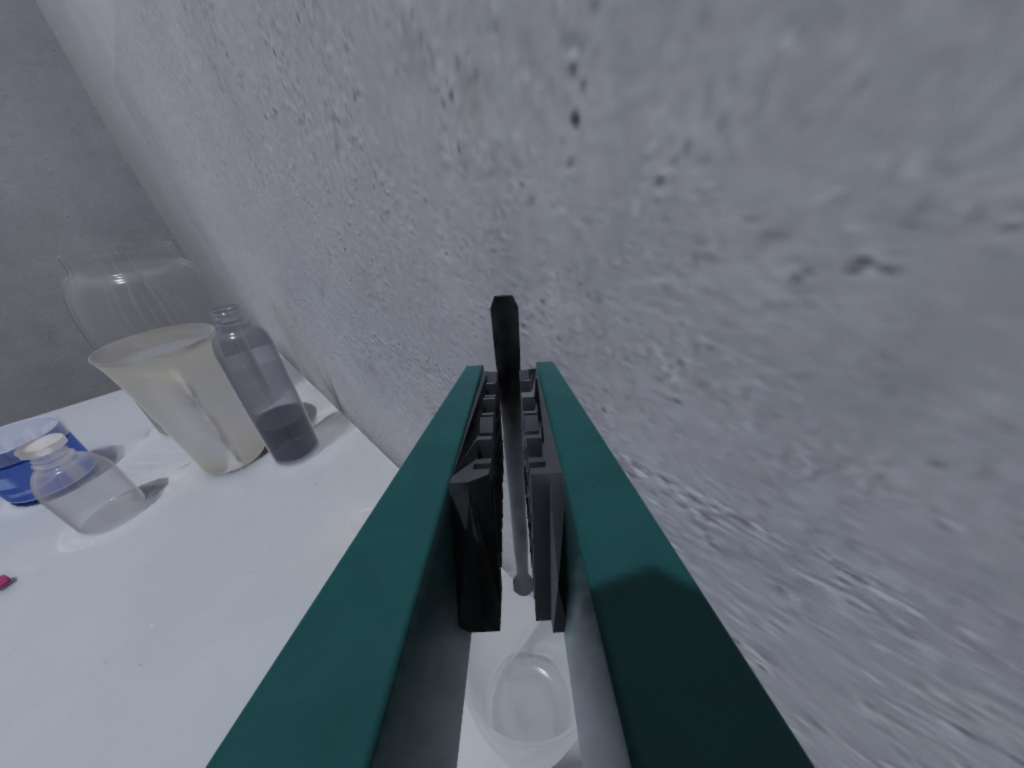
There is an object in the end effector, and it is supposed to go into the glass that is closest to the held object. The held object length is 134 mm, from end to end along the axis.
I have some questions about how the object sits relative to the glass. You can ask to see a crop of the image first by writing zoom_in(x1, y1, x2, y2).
zoom_in(350, 398, 720, 768)
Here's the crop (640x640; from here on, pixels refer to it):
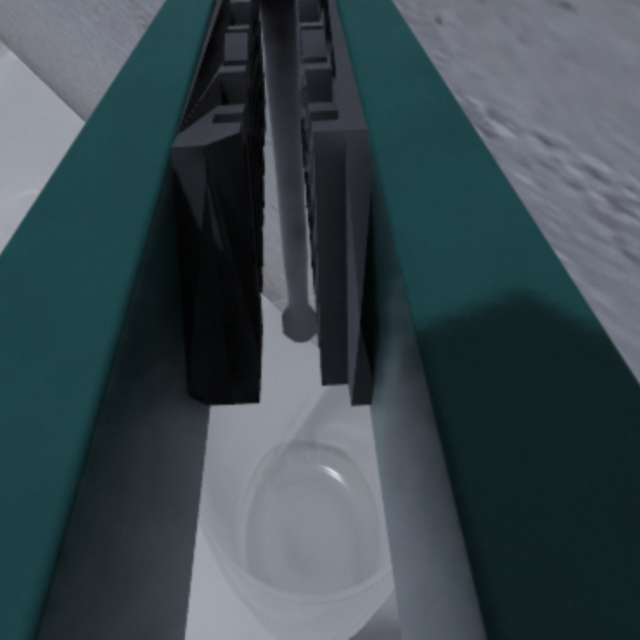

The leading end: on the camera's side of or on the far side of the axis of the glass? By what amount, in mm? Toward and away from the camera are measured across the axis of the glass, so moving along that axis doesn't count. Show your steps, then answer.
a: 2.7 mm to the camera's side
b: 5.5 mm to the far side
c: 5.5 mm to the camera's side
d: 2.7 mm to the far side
Leading end at (300, 340), glass at (308, 422)
Gap along the axis ≈ 33.3 mm
Pushed straight in, it lands at (304, 399)
Its miss has a component of 23.1 px away from the camera
Scale that way ≈ 4.21 px/mm
Offset = 23.1 / 4.21 = 5.5 mm
Final answer: b

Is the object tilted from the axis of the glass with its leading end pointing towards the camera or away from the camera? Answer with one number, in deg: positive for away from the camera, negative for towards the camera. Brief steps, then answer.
Leading end at (300, 340)
50 mm back along its center line: (293, 226)
If it were straight, that would be at (294, 219)
The difference has a component of 7.0 px towards the camera
At about 4.42 px/mm, that's 7.0 / 4.42 = 1.6 mm
Its top leans asin(1.6 / 50) = 2° that way, so its leading end points away from the camera
Final answer: 2

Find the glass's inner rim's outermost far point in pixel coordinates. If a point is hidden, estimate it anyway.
(301, 300)

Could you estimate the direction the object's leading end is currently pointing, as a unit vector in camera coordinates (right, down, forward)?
[0.05, 0.82, 0.57]

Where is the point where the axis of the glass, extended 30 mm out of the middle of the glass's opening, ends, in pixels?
(305, 371)
